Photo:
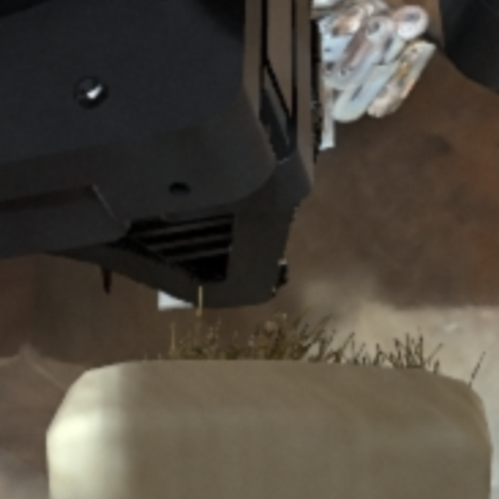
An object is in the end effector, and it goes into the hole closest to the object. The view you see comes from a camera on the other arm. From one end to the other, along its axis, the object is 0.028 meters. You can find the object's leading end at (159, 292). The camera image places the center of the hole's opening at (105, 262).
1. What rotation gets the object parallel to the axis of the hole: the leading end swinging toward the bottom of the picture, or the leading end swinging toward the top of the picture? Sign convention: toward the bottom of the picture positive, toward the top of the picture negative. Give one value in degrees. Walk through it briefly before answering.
Leading end at (159, 292)
10 mm back along its center line: (203, 283)
If it were straight, that would be at (201, 281)
The difference has a component of 2.5 px toward the bottom of the picture
At about 4.78 px/mm, that's 2.5 / 4.78 = 0.5 mm
Its back end leans asin(0.5 / 10) = 3° that way, so its leading end points toward the top of the picture
=> 3
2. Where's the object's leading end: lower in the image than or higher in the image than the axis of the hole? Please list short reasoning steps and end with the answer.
Leading end at (159, 292), hole at (105, 262)
Gap along the axis ≈ 10.3 mm
Pushed straight in, it lands at (116, 303)
Its miss has a component of 42.5 px toward the bottom of the picture
Scale that way ≈ 4.67 px/mm
Offset = 42.5 / 4.67 = 9.1 mm
=> Lower
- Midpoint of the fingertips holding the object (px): (240, 276)
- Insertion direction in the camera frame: [-0.93, 0.23, 0.29]
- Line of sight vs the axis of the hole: 63°
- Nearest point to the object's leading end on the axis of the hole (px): (148, 250)
